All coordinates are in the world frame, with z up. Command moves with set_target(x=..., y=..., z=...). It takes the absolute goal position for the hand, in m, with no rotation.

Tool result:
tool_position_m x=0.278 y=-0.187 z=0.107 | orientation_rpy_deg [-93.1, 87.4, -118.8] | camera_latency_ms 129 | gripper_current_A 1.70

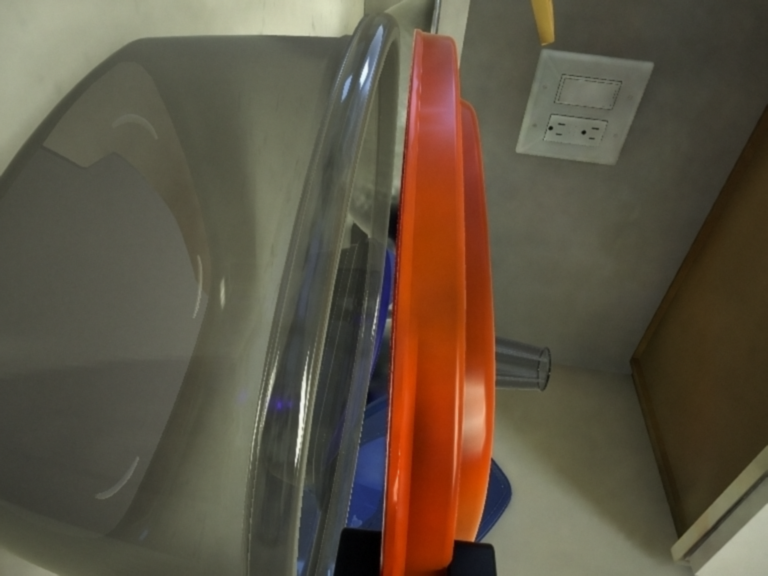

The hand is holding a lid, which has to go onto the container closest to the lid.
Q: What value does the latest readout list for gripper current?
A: 1.70 A
